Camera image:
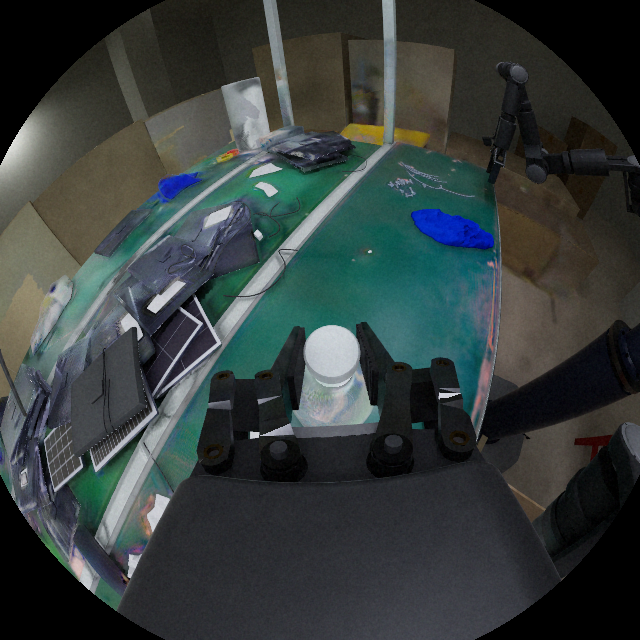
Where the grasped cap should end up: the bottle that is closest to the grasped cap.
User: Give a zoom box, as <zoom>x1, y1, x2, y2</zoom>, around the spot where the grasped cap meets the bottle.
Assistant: <zoom>280, 310, 380, 410</zoom>
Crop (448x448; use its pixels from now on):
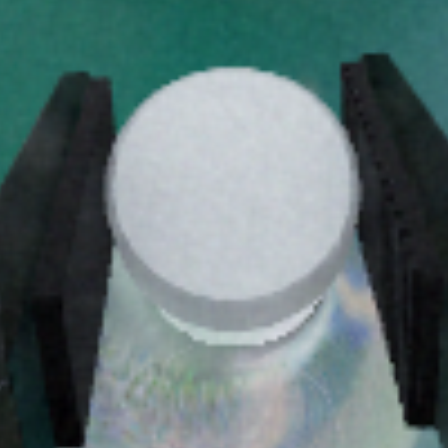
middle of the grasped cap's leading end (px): [234, 215]
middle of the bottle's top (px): [236, 256]
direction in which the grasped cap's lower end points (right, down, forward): [0.06, 0.40, 0.91]
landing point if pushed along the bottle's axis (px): [237, 246]
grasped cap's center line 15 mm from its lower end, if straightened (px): [229, 174]
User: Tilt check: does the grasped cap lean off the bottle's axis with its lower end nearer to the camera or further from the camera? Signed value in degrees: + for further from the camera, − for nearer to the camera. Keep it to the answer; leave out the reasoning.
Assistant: 7
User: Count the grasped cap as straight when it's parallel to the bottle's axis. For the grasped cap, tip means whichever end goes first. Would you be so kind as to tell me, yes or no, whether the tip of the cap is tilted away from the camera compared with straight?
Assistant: Yes
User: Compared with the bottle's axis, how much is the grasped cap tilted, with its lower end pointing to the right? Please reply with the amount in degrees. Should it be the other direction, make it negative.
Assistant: -1
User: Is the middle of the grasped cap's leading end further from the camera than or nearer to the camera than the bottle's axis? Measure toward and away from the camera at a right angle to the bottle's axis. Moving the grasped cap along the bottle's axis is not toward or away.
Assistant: further
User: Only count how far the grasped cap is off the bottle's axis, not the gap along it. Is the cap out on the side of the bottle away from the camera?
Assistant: Yes
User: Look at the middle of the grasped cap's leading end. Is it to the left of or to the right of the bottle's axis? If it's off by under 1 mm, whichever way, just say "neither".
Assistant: neither
